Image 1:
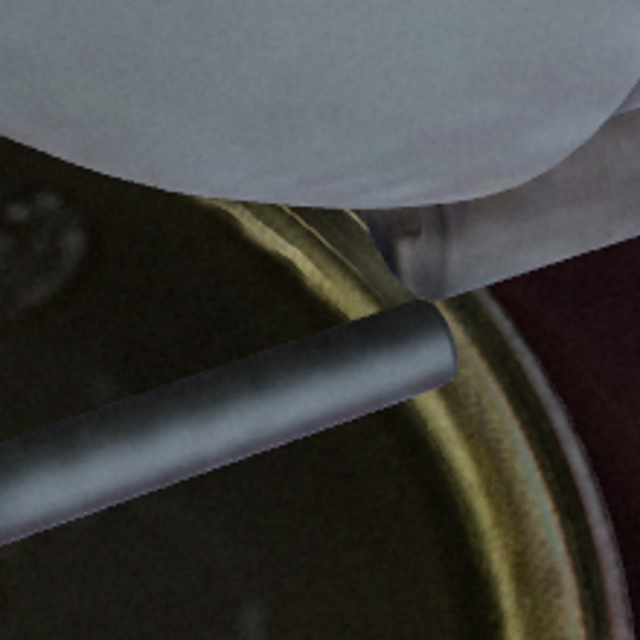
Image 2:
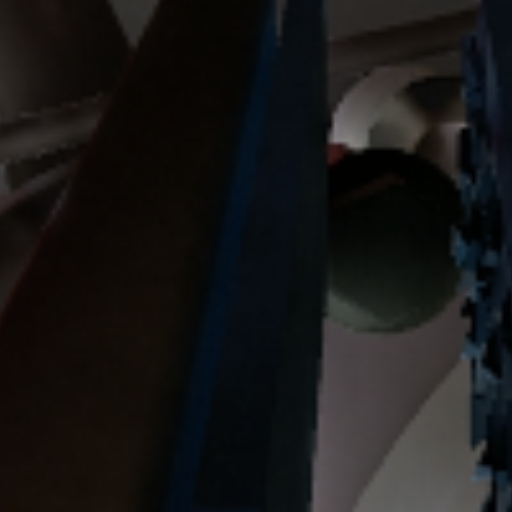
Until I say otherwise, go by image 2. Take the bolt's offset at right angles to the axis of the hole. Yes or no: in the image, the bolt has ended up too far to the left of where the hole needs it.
Yes
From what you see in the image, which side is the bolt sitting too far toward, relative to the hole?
The left
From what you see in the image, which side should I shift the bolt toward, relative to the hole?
The right
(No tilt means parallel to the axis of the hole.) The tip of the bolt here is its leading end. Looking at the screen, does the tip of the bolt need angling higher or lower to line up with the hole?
Lower
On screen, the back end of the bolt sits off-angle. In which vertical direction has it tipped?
Down
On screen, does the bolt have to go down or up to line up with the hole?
Up
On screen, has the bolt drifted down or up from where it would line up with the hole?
Down
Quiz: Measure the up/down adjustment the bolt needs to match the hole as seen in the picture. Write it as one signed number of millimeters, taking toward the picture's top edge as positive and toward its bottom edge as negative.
+1.0 mm
